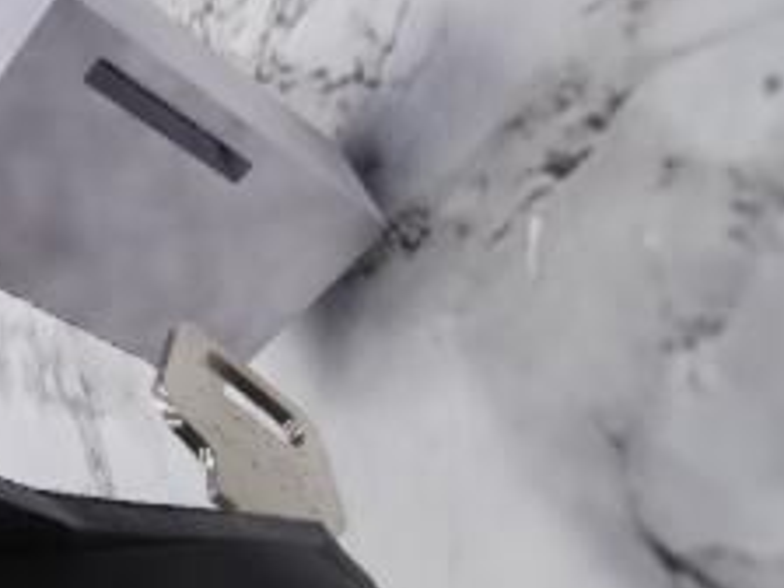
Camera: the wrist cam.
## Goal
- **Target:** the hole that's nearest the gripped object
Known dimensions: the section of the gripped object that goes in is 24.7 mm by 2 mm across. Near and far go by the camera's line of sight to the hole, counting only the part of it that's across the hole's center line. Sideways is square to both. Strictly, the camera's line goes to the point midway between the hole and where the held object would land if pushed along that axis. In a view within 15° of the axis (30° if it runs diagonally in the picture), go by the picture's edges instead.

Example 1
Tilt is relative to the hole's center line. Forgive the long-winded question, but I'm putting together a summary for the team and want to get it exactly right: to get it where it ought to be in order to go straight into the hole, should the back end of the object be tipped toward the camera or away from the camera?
Away
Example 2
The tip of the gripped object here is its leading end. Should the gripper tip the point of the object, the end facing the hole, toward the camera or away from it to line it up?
Toward the camera
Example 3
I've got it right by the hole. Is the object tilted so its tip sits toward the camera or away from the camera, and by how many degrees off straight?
Tip away from the camera, 16°
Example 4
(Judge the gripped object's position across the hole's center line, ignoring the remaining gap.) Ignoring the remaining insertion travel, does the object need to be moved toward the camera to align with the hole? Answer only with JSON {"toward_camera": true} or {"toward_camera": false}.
{"toward_camera": true}
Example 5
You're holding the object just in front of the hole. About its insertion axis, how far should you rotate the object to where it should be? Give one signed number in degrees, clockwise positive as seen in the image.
-2°
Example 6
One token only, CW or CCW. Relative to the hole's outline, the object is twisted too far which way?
CW
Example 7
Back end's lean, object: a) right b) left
b
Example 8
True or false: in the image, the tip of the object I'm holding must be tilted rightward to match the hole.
False
